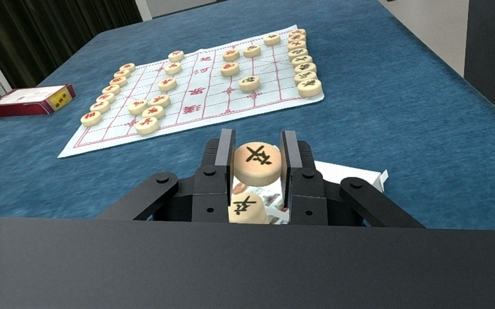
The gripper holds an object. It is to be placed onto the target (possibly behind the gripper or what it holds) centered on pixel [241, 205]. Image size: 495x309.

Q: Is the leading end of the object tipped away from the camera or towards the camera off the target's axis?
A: Away

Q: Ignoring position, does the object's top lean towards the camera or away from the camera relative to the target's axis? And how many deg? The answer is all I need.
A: Towards, 11°

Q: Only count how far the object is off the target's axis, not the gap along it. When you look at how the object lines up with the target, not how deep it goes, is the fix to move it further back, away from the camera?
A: Yes

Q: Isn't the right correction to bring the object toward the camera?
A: No
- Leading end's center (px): (257, 170)
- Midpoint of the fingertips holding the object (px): (257, 152)
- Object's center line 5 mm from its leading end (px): (257, 163)
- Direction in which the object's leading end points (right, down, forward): [-0.01, 0.75, 0.66]
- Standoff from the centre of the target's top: 31.8 mm
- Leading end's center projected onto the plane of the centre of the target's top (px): (269, 215)
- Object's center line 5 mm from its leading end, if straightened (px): (254, 163)
